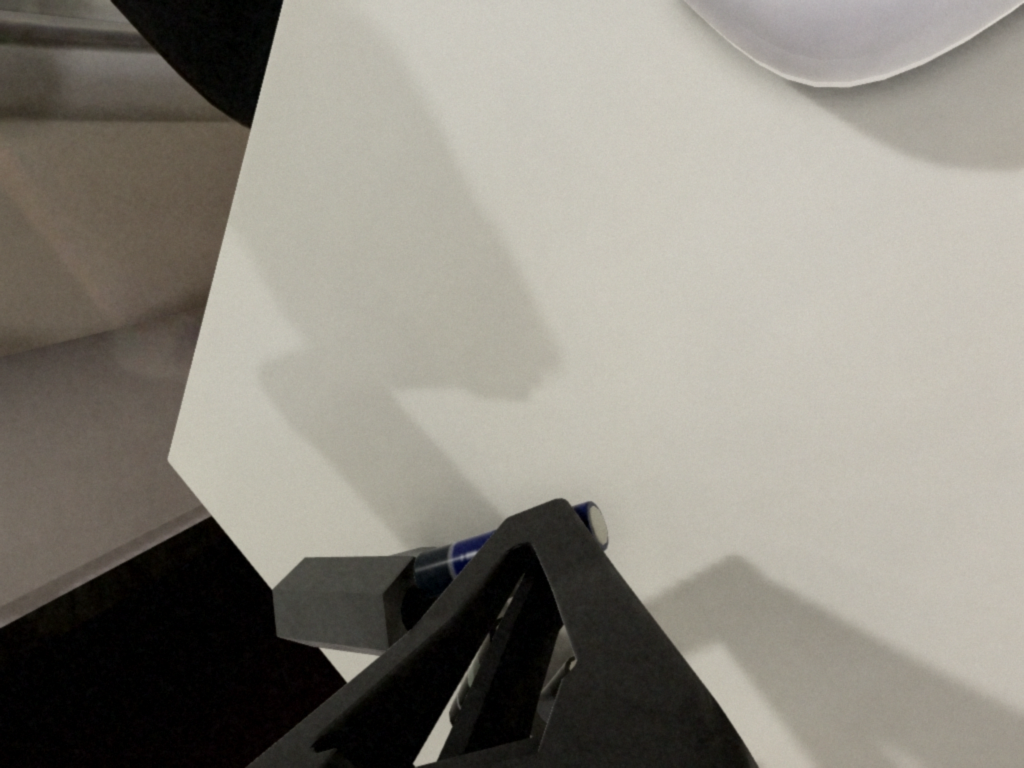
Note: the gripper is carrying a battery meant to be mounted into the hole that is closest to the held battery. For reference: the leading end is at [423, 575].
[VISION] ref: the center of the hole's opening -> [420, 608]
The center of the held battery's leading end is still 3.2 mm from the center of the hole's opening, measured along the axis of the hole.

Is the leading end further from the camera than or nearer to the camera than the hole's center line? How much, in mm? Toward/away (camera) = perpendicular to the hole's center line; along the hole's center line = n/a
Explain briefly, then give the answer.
Leading end at [423, 575], hole at [420, 608]
Gap along the axis ≈ 3.2 mm
Pushed straight in, it lands at [414, 575]
Its miss has a component of 8.9 px nearer to the camera
Scale that way ≈ 3.24 px/mm
Offset = 8.9 / 3.24 = 2.7 mm
Answer: Nearer, 2.7 mm
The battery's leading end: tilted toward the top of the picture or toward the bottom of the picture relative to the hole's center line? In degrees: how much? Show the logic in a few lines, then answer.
Leading end at [423, 575]
30 mm back along its center line: [537, 542]
If it were straight, that would be at [526, 577]
The difference has a component of 35.8 px toward the top of the picture
At about 5.08 px/mm, that's 35.8 / 5.08 = 7.0 mm
Its back end leans asin(7.0 / 30) = 13° that way, so its leading end points toward the bottom of the picture
Answer: Down, 13 degrees
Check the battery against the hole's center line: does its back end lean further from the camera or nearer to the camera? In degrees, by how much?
Further, 10 degrees
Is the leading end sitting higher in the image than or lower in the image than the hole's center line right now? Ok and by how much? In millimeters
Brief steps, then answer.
Leading end at [423, 575], hole at [420, 608]
Gap along the axis ≈ 3.2 mm
Pushed straight in, it lands at [414, 575]
Its miss has a component of 32.9 px toward the top of the picture
Scale that way ≈ 4.57 px/mm
Offset = 32.9 / 4.57 = 7.2 mm
Answer: Higher, 7.2 mm
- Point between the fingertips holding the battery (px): [550, 533]
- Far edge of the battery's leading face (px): [437, 577]
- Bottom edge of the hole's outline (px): [418, 636]
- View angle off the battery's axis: 54 degrees
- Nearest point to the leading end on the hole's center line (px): [430, 609]
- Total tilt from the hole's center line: 17 degrees
